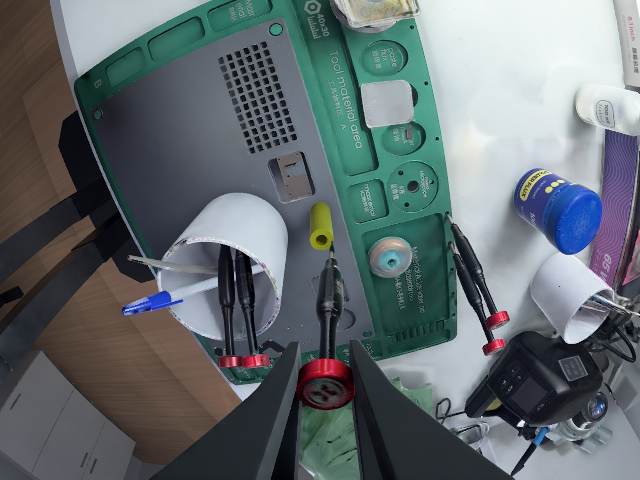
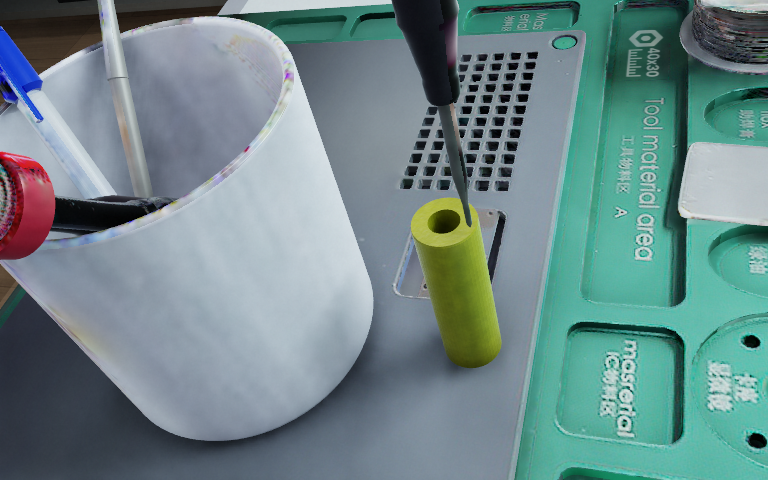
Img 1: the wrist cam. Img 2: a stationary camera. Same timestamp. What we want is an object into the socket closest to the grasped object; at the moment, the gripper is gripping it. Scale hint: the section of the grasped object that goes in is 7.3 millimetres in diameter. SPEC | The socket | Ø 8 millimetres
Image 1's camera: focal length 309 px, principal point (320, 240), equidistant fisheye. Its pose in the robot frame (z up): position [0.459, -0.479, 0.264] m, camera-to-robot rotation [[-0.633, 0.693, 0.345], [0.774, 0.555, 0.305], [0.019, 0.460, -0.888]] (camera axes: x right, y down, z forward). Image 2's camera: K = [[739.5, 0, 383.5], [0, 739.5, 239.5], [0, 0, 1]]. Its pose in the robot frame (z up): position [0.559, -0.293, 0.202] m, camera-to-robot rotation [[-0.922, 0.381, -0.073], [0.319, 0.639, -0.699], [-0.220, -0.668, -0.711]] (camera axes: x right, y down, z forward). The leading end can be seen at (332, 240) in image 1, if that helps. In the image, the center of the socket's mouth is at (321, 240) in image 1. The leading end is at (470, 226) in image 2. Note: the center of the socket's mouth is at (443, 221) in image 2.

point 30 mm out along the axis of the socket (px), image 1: (322, 263)
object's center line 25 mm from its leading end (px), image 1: (331, 256)
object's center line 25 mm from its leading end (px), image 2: (452, 136)
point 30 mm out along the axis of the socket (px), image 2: (420, 123)
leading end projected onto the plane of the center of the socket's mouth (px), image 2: (470, 229)
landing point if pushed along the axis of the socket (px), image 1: (332, 240)

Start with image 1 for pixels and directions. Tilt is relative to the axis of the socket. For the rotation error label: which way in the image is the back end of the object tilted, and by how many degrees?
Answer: Left, 4°

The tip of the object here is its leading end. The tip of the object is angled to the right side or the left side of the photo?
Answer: It is angled to the right side.

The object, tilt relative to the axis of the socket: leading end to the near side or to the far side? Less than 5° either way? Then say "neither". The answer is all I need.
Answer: far side

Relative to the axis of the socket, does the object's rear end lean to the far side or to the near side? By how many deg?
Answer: near side, 6°

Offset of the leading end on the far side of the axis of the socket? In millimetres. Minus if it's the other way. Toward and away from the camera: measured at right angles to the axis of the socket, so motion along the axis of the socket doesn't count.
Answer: 0.8

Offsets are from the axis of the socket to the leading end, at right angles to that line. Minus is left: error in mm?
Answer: 7.2 mm
